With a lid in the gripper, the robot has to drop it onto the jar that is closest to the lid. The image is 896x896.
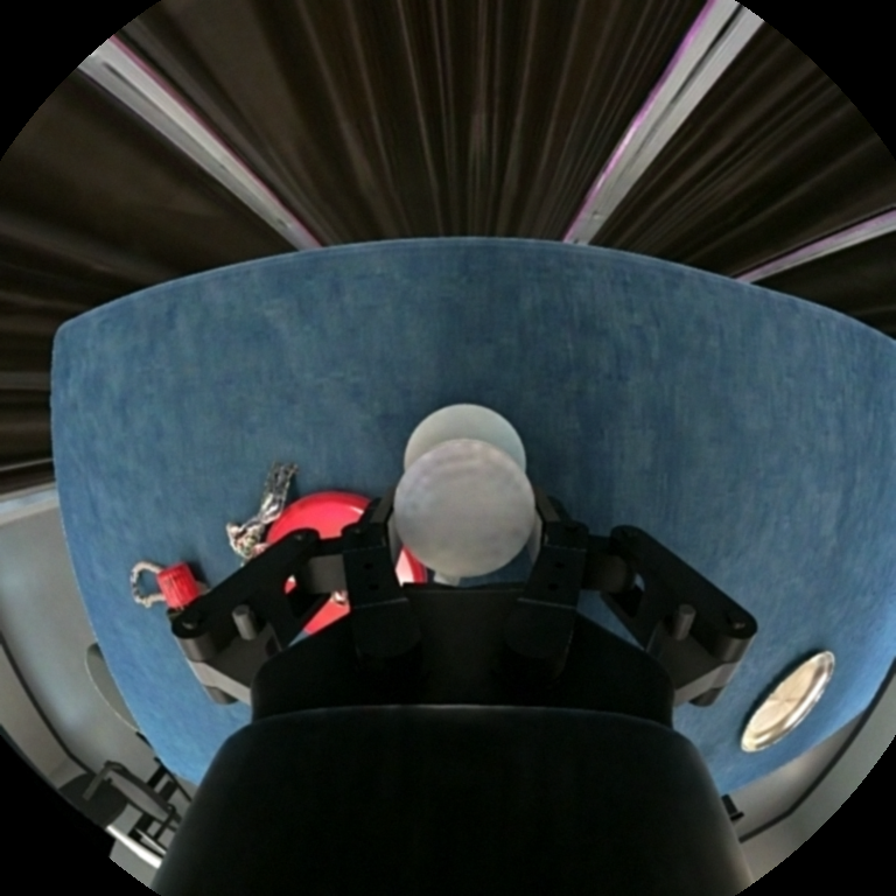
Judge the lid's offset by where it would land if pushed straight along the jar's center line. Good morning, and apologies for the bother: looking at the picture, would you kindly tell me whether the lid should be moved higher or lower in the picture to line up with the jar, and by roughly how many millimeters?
Higher, by 15 mm

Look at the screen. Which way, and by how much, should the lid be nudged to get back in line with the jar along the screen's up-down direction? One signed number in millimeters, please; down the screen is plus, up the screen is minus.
-15 mm
